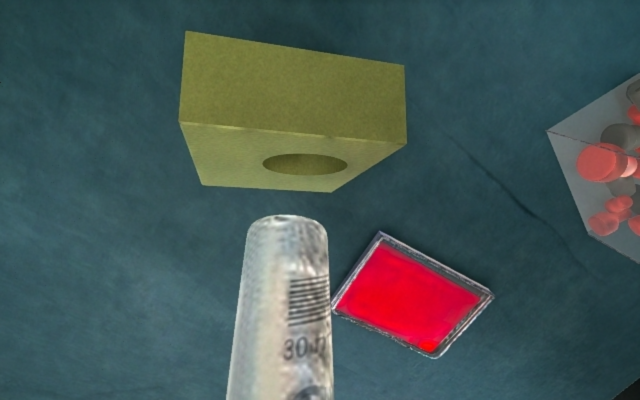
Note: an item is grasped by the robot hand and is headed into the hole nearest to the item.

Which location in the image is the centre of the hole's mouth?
x=305, y=165
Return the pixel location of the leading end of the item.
x=287, y=231
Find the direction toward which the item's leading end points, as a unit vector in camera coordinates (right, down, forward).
[-0.01, -0.85, 0.53]
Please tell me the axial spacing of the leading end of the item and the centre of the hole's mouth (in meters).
0.0291 m
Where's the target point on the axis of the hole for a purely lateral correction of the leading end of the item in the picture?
x=304, y=231
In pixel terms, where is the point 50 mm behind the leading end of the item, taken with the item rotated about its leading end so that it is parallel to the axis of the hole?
x=284, y=350
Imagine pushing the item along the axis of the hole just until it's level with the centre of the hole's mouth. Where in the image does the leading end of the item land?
x=289, y=168
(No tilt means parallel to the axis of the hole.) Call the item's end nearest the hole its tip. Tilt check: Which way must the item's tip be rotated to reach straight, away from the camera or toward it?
The tip must be rotated 22.6° toward the camera.
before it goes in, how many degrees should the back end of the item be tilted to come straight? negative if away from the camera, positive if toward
-22.6°
